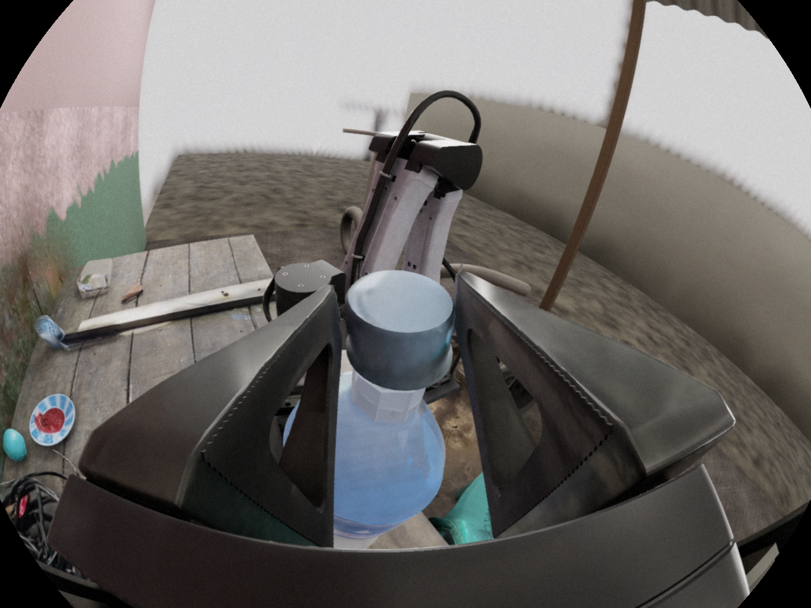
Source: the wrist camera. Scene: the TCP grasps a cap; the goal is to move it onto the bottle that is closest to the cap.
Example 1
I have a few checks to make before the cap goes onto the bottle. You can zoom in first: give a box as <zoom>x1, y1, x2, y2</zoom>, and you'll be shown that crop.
<zoom>300, 260, 510, 470</zoom>
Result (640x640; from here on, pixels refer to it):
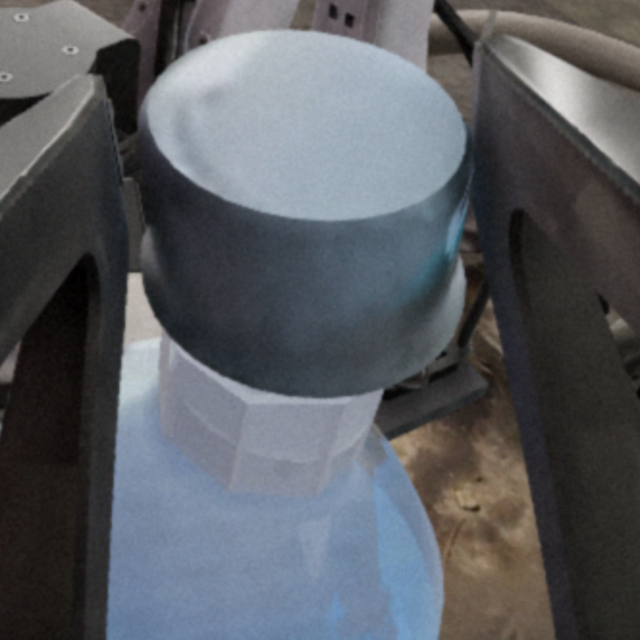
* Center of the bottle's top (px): [284, 316]
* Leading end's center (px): [302, 271]
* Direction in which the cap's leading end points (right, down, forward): [-0.09, 0.79, 0.61]
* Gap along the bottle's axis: 12.7 mm
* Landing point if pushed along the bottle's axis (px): [282, 353]
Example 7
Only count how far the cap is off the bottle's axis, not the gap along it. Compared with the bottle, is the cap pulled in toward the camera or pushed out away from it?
Pulled in
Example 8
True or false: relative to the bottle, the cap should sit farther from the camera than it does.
True
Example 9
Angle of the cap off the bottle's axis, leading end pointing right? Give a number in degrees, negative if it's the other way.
5
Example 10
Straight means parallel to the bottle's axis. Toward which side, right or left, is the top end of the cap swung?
left
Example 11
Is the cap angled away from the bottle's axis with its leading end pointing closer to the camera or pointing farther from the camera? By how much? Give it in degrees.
6 degrees farther
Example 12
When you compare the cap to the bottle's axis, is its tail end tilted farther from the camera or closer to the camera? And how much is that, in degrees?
6 degrees closer
